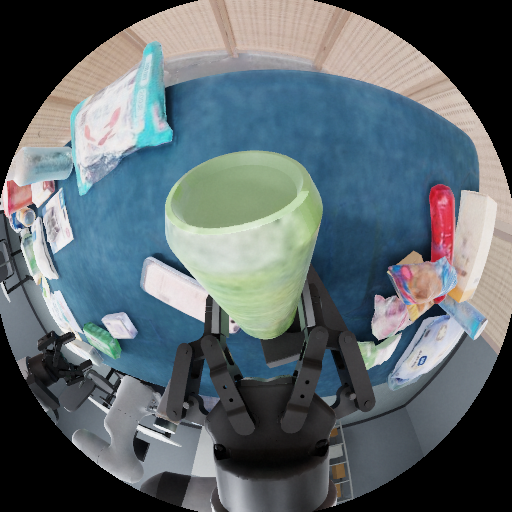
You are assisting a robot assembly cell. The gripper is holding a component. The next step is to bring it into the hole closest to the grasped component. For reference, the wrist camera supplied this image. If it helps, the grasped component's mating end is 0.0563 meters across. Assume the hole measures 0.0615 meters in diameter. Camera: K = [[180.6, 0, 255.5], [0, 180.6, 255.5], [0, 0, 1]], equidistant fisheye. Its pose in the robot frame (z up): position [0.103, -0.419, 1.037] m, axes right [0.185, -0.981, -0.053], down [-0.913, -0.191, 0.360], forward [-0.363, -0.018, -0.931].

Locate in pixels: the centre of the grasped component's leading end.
(266, 313)
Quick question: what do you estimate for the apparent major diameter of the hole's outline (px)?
58 px
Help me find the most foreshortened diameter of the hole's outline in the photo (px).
50 px
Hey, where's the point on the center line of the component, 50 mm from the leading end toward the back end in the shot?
(262, 295)
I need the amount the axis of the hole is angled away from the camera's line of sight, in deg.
29 degrees
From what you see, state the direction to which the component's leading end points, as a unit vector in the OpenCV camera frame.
[0.12, 0.56, 0.82]
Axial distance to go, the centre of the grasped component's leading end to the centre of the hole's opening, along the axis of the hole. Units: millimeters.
7.1 mm
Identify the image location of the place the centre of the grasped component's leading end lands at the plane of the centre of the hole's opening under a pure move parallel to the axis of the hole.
(267, 316)
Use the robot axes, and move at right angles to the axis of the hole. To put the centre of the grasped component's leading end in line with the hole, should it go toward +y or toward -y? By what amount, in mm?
-y, 24.6 mm
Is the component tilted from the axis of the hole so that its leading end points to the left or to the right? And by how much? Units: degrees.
left, 3 degrees
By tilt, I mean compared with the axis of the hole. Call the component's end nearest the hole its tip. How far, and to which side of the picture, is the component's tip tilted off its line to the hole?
3° to the left
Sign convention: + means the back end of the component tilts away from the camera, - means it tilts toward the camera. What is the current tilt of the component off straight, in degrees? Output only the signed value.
-11
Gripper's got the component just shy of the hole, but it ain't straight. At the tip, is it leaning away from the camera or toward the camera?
Away
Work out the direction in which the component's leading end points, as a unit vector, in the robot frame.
[-0.79, -0.24, -0.56]
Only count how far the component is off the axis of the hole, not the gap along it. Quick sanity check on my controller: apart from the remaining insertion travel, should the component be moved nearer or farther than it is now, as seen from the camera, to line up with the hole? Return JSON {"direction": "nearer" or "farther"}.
{"direction": "farther"}
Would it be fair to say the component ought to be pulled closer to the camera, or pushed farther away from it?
pushed
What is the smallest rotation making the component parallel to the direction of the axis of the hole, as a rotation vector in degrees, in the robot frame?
[-6, 10, 4]
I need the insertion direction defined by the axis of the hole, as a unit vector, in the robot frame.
[-0.85, -0.34, -0.40]
